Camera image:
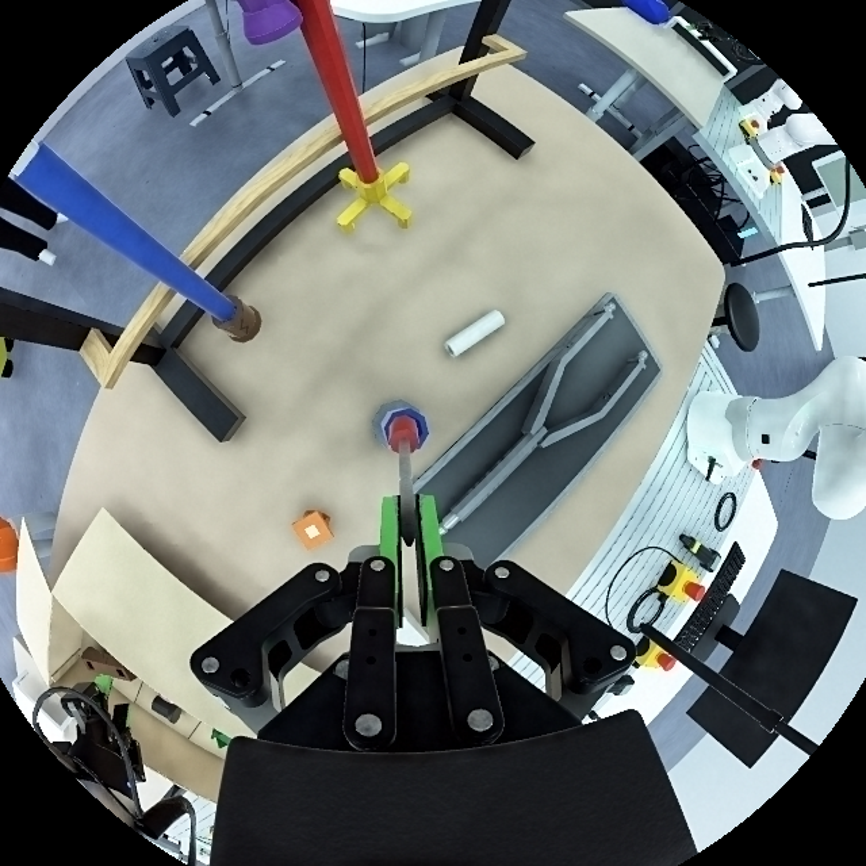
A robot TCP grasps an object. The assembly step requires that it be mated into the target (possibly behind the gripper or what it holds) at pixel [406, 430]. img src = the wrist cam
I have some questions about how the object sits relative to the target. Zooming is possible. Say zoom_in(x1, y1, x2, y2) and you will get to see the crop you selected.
zoom_in(340, 360, 480, 500)
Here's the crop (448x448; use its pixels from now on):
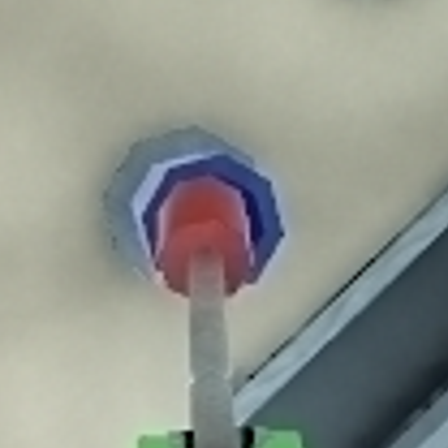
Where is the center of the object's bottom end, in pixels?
(203, 215)
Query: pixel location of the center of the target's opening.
(213, 225)
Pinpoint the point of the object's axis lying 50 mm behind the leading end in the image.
(208, 341)
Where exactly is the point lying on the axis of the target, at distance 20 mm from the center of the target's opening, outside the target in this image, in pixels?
(223, 231)
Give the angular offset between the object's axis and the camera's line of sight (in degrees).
26 deg
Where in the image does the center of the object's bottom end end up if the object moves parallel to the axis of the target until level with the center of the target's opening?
(201, 214)
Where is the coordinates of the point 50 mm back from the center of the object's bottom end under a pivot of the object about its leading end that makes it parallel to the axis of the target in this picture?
(231, 230)
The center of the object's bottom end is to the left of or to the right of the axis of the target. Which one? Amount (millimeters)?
Left, 2.7 mm
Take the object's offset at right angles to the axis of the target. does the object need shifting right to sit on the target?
yes
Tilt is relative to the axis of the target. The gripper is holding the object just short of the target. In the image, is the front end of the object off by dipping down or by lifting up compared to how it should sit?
up
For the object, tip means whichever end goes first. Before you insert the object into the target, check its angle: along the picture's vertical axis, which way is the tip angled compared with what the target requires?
Up
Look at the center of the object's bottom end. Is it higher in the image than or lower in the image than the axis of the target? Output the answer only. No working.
Higher
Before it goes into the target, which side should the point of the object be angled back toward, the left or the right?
It should be angled back toward the left.
